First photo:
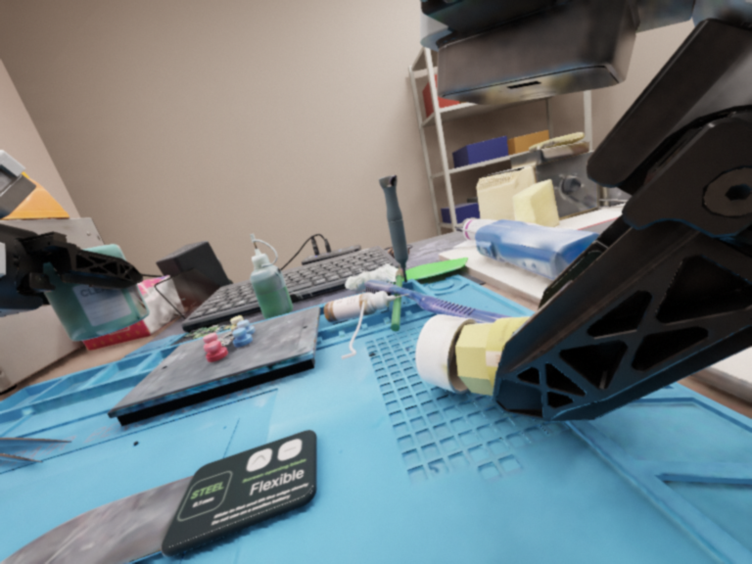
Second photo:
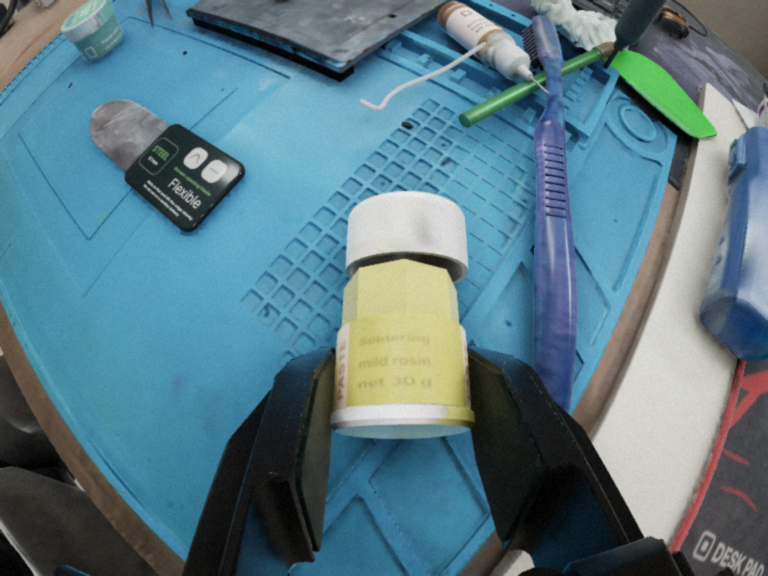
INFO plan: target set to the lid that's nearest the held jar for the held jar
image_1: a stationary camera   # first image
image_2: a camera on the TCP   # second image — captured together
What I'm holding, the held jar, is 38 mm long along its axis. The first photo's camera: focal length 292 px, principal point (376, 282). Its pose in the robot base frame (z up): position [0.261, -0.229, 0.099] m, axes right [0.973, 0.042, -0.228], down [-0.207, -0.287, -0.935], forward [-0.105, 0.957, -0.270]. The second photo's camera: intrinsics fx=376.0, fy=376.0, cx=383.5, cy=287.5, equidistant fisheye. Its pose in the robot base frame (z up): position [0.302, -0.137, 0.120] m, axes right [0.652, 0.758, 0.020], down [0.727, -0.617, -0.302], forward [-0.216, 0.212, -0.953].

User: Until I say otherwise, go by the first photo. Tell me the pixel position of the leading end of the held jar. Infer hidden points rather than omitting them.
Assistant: (474, 356)
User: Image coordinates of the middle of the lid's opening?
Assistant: (466, 356)
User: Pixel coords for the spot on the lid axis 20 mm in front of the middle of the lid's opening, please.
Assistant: (511, 367)
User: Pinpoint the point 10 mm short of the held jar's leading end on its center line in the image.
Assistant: (496, 357)
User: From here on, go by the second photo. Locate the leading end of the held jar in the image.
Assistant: (400, 289)
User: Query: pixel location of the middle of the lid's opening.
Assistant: (406, 274)
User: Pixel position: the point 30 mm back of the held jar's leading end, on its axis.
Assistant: (402, 399)
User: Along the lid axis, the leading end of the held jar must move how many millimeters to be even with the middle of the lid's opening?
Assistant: 5.1 mm
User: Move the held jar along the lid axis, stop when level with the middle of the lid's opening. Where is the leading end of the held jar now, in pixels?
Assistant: (400, 271)
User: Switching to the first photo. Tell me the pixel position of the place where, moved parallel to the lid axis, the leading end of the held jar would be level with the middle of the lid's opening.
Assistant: (464, 353)
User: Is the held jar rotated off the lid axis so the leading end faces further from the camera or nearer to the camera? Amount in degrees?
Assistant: further, 7 deg
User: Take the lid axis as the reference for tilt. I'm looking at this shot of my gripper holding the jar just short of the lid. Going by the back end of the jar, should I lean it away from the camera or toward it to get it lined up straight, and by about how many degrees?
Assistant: Away from the camera, 7°
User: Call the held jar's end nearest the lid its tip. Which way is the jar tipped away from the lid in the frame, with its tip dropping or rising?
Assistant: dropping
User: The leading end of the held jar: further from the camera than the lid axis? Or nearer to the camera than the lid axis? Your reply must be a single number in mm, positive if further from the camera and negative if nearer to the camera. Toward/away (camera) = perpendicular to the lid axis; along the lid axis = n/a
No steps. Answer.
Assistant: -3.0
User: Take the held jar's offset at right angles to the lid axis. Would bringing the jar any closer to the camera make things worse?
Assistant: Yes
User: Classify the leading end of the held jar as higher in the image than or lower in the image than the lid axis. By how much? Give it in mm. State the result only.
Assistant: higher, 0.7 mm
